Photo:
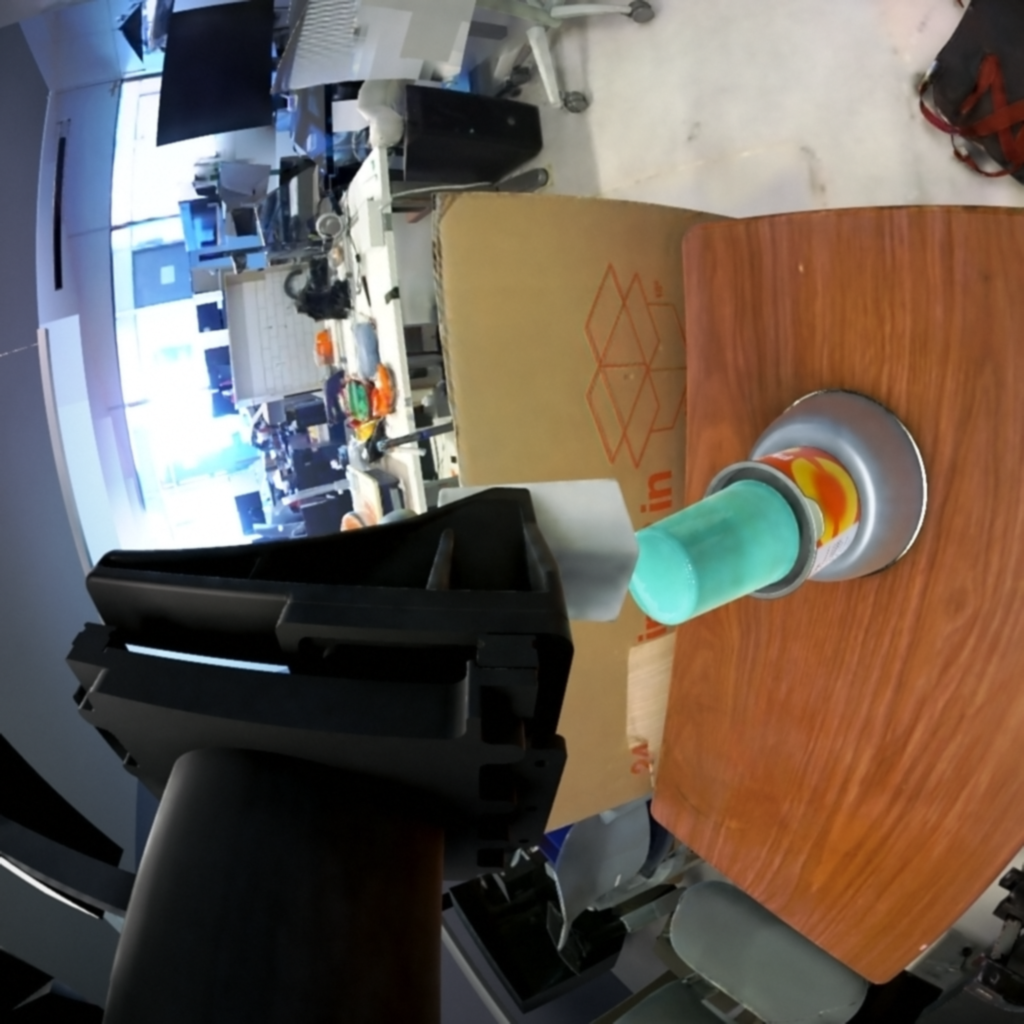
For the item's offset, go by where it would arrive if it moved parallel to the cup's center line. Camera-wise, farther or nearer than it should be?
Nearer
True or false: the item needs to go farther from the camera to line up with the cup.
True
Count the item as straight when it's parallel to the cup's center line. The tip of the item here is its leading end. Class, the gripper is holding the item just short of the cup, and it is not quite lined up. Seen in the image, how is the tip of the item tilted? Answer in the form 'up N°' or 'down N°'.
down 20°
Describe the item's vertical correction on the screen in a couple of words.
Move it down
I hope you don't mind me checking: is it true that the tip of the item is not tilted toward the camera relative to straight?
No
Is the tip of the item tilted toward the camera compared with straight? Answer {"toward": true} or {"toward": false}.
{"toward": true}
